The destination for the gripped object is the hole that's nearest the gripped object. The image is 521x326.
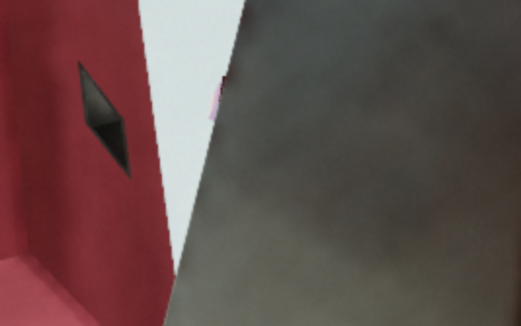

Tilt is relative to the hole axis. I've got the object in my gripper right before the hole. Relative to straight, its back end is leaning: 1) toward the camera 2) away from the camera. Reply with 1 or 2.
1

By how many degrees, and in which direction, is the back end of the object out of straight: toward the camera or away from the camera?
20.4°, toward the camera

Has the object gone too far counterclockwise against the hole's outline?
No

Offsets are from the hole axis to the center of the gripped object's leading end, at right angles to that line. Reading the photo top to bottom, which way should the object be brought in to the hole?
Toward the top
